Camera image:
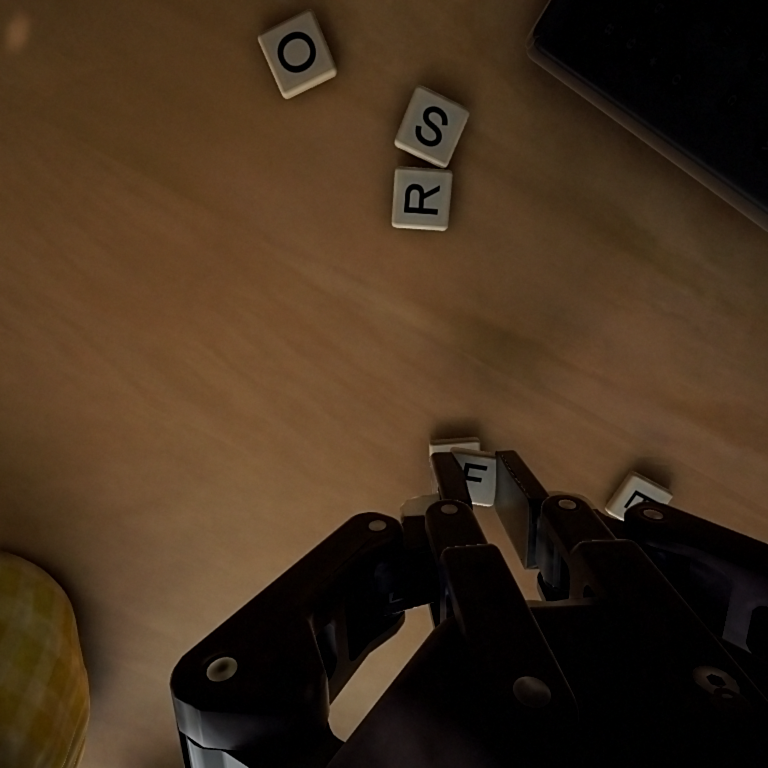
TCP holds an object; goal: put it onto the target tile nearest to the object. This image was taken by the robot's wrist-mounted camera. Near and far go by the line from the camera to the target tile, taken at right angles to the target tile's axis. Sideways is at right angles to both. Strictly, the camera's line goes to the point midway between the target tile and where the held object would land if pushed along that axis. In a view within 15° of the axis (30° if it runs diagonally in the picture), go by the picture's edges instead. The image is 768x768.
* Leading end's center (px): (470, 474)
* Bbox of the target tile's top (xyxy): [429, 439, 482, 490]
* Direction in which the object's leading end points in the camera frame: [-0.03, -0.27, 0.96]
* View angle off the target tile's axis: 25°
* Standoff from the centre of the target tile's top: 0.0121 m
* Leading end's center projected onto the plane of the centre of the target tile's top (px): (464, 460)
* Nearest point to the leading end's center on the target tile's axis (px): (461, 479)

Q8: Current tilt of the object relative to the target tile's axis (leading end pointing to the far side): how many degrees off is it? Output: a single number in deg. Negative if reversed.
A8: -2

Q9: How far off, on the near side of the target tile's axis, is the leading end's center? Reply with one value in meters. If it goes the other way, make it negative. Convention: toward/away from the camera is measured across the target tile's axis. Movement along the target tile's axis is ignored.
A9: 0.0005

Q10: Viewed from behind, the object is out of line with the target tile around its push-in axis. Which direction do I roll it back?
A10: Counterclockwise

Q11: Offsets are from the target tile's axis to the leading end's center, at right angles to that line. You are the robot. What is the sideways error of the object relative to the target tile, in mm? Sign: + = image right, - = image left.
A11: +3.6 mm

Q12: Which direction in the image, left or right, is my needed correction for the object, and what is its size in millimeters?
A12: Left, 3.6 mm

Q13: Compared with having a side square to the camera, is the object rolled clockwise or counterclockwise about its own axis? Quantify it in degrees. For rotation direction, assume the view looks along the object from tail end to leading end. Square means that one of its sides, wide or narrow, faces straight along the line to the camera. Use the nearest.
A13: Clockwise, 35°

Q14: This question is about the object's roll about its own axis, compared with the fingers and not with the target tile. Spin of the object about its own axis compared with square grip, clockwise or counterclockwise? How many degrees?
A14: Clockwise, 12°
